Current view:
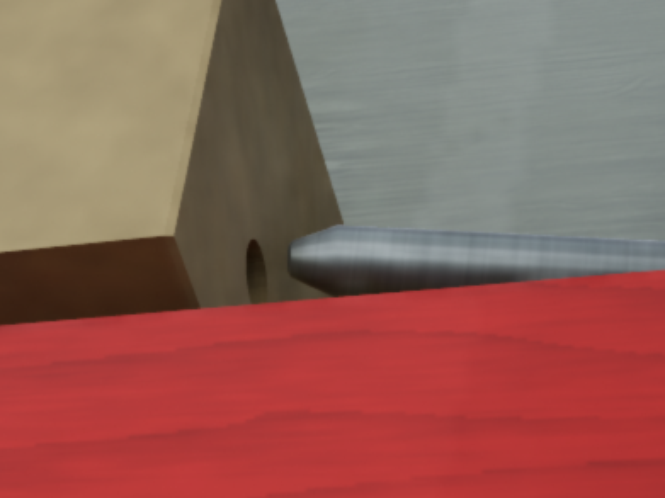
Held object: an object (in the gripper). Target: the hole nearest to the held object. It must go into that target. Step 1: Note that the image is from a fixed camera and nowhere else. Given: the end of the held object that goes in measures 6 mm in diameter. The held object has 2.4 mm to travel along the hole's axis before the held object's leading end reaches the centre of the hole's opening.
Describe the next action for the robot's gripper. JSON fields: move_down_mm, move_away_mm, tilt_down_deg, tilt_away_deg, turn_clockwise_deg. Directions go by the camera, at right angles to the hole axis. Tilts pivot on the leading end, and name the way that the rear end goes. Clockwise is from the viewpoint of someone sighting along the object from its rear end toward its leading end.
{"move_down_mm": 1.4, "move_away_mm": -1.4, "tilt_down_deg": -8, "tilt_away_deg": -13, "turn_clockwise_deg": 0}
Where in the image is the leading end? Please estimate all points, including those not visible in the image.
[287, 258]
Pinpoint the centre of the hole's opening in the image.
[257, 279]
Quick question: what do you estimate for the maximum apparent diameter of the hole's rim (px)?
82 px
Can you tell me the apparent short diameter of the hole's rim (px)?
20 px
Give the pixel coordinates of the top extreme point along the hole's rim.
[252, 238]
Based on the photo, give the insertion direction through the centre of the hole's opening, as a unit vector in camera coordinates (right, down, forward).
[-0.94, 0.13, 0.31]
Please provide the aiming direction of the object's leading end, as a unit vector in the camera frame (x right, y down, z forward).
[-0.99, -0.04, 0.11]
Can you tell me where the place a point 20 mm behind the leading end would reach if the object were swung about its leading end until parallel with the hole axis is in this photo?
[531, 235]
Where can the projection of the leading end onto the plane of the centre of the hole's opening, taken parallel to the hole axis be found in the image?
[259, 261]
